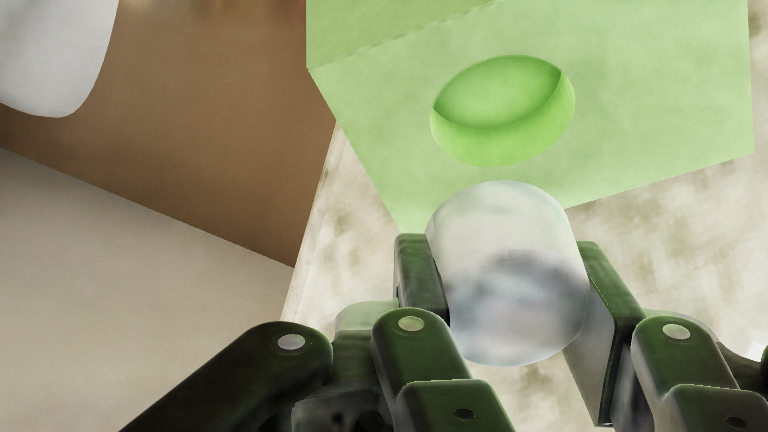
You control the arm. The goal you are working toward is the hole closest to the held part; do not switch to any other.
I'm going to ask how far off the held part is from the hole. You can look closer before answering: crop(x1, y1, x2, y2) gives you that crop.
crop(290, 0, 710, 420)
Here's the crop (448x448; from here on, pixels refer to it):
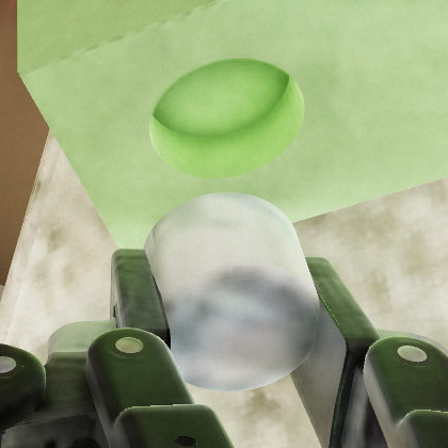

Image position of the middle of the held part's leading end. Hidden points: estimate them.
[219, 257]

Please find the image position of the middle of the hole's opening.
[226, 122]

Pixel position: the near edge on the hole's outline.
[213, 61]

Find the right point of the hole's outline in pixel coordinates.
[304, 103]

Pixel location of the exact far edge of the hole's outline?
[237, 175]

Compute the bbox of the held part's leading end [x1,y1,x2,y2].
[141, 192, 298, 315]

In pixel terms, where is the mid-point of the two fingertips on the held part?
[216, 295]

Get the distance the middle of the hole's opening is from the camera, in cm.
18.2 cm

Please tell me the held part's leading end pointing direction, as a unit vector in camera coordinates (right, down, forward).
[-0.02, -0.59, 0.81]

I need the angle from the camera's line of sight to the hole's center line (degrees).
42 degrees

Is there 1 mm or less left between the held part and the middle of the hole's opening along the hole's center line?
no

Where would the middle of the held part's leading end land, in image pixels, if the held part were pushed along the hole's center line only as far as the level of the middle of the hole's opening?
[199, 159]

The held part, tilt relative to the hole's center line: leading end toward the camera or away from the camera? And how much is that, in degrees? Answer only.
away, 12 degrees

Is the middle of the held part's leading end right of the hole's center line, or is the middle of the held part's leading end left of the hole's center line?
left

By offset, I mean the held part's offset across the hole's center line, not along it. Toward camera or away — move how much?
9 mm toward the camera.

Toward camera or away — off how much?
9 mm away from the camera.
